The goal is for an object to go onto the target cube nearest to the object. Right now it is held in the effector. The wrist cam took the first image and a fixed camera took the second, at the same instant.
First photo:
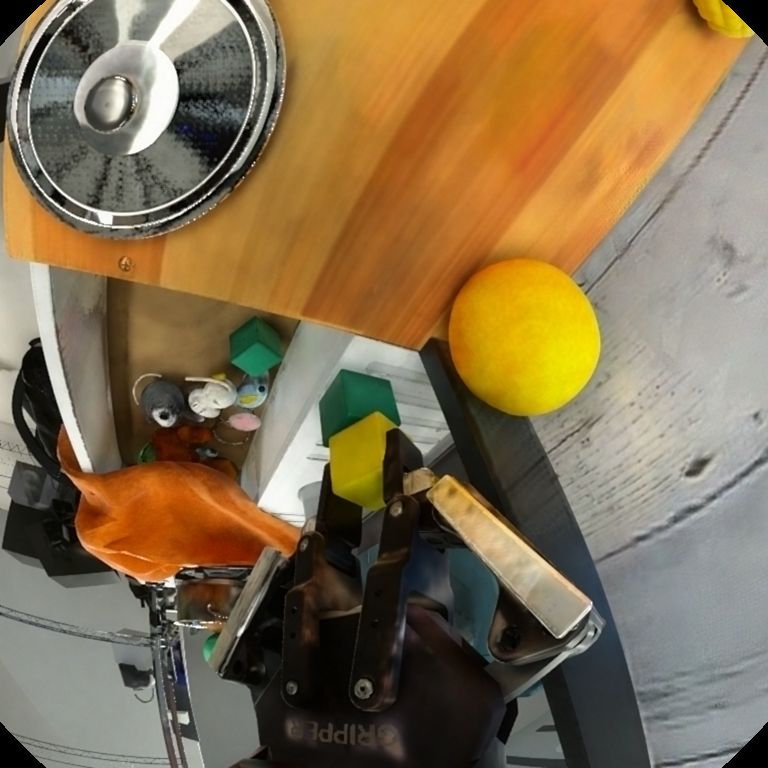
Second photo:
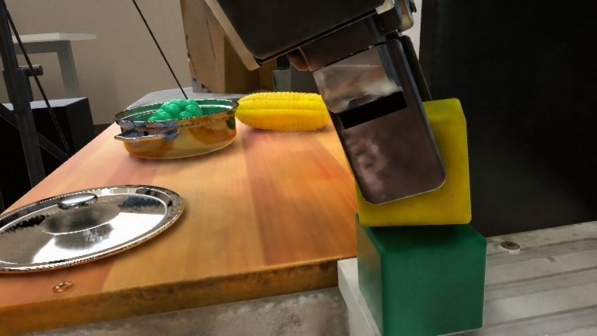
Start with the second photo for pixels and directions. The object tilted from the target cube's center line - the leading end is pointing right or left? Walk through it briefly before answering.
Leading end at (415, 206)
10 mm back along its center line: (412, 175)
If it were straight, that would be at (416, 175)
The difference has a component of 3.6 px left
At about 3.5 px/mm, that's 3.6 / 3.5 = 1.0 mm
Its tail end leans asin(1.0 / 10) = 6° that way, so its leading end points right
=> Right

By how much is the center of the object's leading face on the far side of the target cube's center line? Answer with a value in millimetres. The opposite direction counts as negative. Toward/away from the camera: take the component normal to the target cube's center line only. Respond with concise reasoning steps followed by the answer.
The second photo: leading end at (415, 206), target cube at (415, 222)
The first photo: leading end at (371, 437), target cube at (362, 437)
Let g be the gap along the axis, d the offset away from the second photo's camera, and s the offset to the right in the second photo
s ≈ -0.1 mm
In the second photo it looks 4.7 mm out along the axis: 0.91 g + 0.41 d = 4.7
In the first photo it looks 4.1 mm across the axis (right is positive): 0.83 d + 0.55 s = 4.1
Solving: g = 2.9 mm, d = 5.0 mm
=> 5.0

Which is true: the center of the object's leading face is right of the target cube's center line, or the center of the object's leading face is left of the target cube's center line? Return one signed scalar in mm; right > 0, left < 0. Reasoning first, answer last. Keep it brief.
Leading end at (415, 206), target cube at (415, 222)
Gap along the axis ≈ 2.9 mm
Pushed straight on, it lands at (415, 215)
Its miss has a component of 0.3 px left
Scale that way ≈ 3.47 px/mm
Offset = 0.3 / 3.47 = 0.1 mm
=> -0.1

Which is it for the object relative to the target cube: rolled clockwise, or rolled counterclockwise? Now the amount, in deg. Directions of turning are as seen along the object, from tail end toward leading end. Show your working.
Across its leading end, its midline runs from (366, 208) to (468, 204)
Matched to the target cube, that would run from (367, 216) to (462, 196)
So it's rolled about 24° clockwise
=> Clockwise, 24°
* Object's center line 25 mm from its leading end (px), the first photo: (378, 484)
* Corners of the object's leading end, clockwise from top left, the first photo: (327, 437), (377, 408), (413, 437), (366, 461)
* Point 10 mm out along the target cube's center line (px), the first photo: (365, 455)
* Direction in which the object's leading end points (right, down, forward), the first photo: [-0.14, -0.71, 0.69]
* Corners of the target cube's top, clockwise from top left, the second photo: (354, 208), (441, 199), (490, 238), (383, 251)
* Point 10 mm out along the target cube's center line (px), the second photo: (416, 190)
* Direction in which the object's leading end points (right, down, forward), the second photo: [0.17, 0.95, 0.27]
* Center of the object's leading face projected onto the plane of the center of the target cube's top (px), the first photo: (370, 432)

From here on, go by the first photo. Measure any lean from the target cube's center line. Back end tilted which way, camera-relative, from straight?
Toward the camera.

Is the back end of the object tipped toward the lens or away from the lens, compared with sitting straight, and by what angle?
Toward the lens, 5°
